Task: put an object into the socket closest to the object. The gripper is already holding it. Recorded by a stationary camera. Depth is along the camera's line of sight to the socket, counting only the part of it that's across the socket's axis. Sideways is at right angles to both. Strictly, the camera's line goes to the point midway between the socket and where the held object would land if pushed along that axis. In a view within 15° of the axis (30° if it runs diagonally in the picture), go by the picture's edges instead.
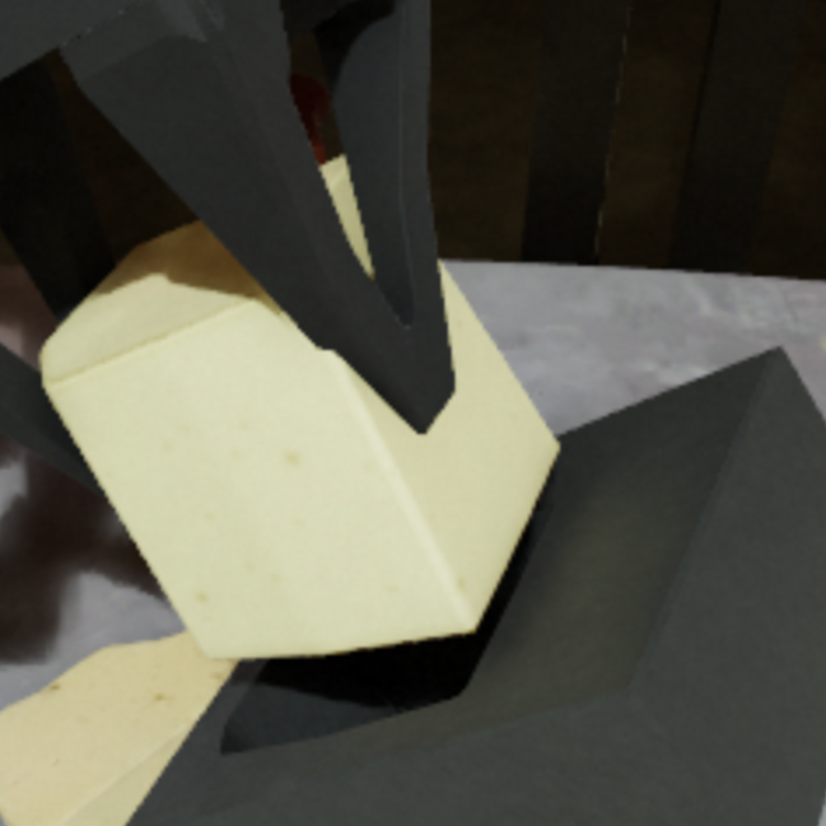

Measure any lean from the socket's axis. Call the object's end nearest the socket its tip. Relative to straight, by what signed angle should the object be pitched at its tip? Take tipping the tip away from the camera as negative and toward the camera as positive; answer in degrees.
+7°

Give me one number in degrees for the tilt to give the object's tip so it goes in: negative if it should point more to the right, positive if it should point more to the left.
-6°

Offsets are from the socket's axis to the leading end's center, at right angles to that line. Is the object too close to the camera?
No.

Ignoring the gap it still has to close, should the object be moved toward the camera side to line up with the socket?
Yes

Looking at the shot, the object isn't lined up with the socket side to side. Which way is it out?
Right

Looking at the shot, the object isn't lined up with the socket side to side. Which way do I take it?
Left
